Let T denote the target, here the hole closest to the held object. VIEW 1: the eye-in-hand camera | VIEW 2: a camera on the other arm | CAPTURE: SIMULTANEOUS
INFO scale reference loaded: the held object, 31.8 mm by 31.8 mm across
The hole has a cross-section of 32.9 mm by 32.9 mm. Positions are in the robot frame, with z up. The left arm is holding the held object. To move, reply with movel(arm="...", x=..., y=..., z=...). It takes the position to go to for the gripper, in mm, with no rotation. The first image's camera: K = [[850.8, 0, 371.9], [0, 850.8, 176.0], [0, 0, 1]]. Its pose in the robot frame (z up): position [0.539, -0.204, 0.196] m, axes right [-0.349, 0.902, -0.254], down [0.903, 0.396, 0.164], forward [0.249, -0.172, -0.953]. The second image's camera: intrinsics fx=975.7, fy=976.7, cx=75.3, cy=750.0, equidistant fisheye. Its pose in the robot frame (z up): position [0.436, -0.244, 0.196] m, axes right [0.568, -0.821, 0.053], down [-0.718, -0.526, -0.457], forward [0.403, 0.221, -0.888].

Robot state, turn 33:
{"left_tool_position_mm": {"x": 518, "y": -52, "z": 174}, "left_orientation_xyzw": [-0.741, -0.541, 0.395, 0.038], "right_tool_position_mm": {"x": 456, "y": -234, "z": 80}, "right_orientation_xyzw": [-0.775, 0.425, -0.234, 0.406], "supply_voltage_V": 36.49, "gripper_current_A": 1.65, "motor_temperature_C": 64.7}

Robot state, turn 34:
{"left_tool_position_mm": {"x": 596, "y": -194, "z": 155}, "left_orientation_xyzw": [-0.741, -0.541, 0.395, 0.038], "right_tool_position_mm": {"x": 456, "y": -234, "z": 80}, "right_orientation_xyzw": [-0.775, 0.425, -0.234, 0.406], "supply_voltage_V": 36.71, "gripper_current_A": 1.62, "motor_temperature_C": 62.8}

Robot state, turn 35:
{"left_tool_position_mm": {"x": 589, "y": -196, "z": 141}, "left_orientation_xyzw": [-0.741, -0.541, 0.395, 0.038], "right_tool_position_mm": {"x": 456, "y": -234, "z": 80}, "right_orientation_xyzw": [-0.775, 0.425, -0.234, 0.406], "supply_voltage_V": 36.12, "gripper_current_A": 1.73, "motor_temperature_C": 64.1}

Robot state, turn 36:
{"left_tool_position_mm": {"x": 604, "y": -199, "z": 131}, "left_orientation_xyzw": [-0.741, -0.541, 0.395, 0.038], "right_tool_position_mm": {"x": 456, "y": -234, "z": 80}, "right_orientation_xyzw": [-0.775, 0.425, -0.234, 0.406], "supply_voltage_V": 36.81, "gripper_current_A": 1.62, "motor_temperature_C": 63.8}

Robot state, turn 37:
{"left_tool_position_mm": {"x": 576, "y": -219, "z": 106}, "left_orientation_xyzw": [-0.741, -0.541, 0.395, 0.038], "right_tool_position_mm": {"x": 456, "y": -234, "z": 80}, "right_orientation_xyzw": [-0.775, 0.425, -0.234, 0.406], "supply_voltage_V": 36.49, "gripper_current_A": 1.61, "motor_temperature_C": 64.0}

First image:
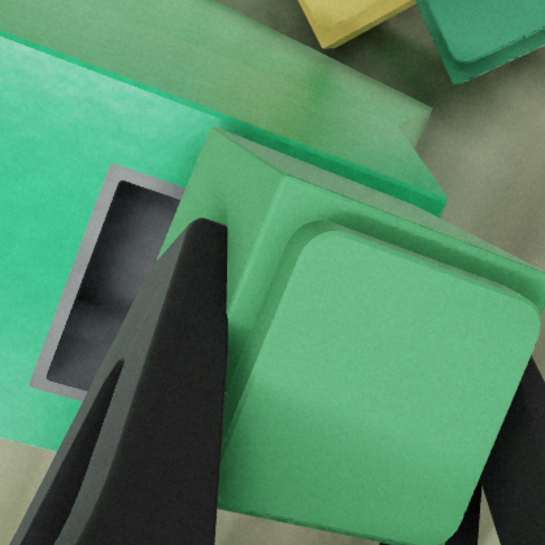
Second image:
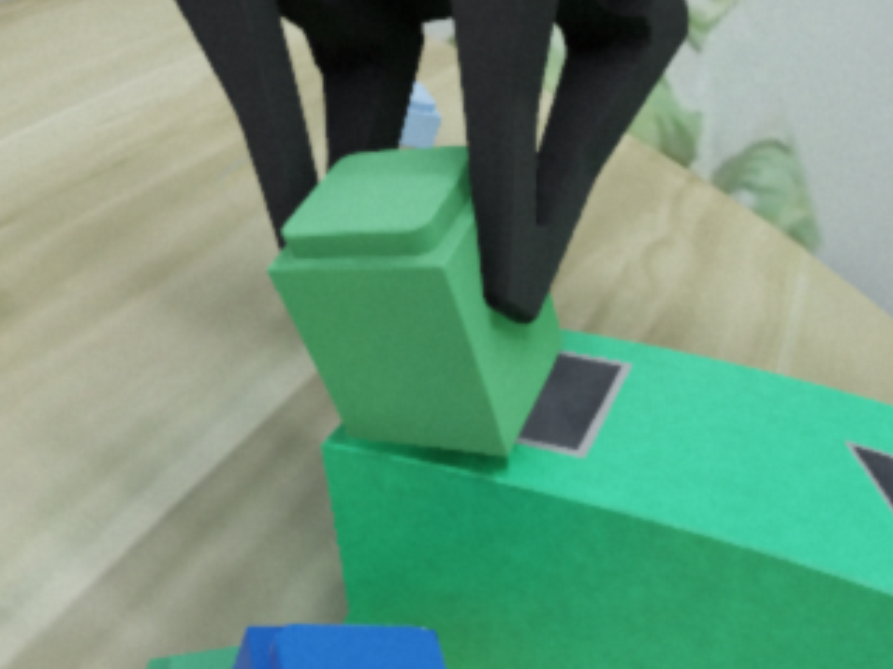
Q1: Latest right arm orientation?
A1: [-0.775, 0.425, -0.234, 0.406]

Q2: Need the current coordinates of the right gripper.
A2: {"x": 456, "y": -234, "z": 80}

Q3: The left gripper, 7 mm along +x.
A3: movel(arm="left", x=583, y=-219, z=106)

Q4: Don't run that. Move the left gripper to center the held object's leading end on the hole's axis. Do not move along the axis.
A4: movel(arm="left", x=588, y=-226, z=109)
